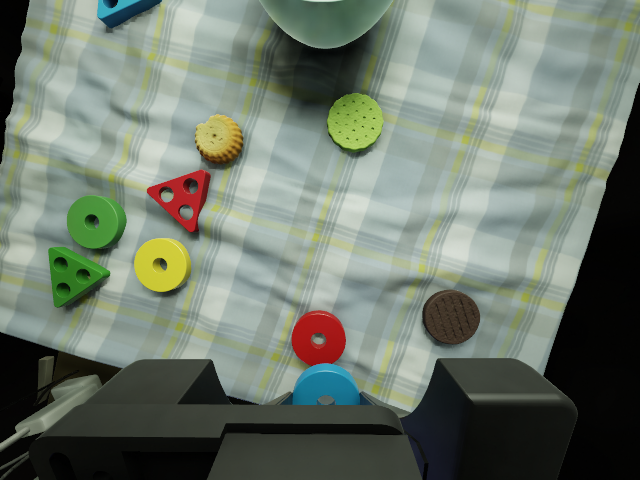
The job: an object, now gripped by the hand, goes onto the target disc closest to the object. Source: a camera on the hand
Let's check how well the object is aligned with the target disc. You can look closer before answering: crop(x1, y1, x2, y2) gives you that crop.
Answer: crop(240, 280, 410, 450)
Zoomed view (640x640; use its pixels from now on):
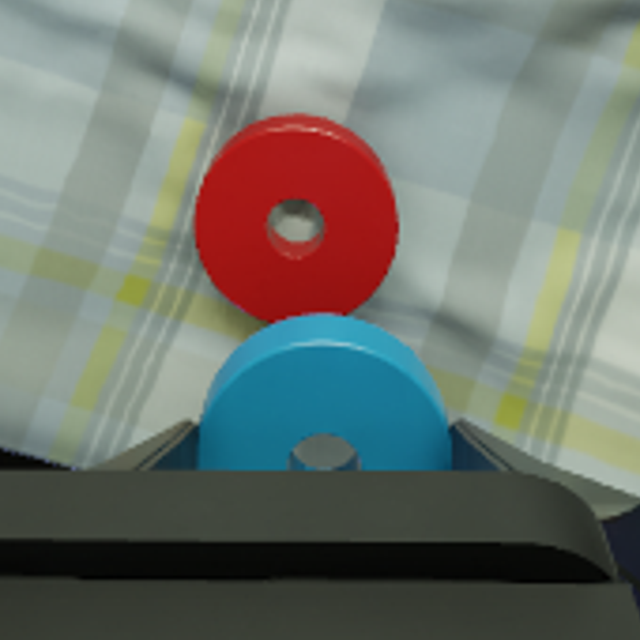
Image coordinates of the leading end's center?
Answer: (323, 434)
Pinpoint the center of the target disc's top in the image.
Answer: (295, 228)
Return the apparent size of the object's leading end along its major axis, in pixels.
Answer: 249 px
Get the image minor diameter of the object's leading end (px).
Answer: 241 px
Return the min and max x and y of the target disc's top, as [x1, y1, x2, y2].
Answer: [192, 126, 399, 328]
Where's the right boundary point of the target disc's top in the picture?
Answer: (400, 234)
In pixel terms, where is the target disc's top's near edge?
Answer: (299, 125)
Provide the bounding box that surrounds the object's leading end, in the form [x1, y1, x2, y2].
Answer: [200, 312, 448, 554]
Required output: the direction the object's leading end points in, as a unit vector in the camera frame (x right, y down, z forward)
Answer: [0.02, -0.03, 1.00]
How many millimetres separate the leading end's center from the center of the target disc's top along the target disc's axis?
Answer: 29 mm
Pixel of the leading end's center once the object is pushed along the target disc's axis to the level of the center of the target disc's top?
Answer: (325, 327)
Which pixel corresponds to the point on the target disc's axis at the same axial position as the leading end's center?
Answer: (288, 314)
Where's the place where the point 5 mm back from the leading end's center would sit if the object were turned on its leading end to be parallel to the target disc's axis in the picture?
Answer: (323, 457)
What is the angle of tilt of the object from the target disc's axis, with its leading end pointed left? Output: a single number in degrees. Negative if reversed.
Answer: 1
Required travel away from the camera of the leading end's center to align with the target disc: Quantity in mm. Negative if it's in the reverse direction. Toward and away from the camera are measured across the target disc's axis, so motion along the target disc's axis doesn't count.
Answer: -22
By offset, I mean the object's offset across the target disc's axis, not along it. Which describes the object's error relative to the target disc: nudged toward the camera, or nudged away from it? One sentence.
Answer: It's nudged away from the camera.
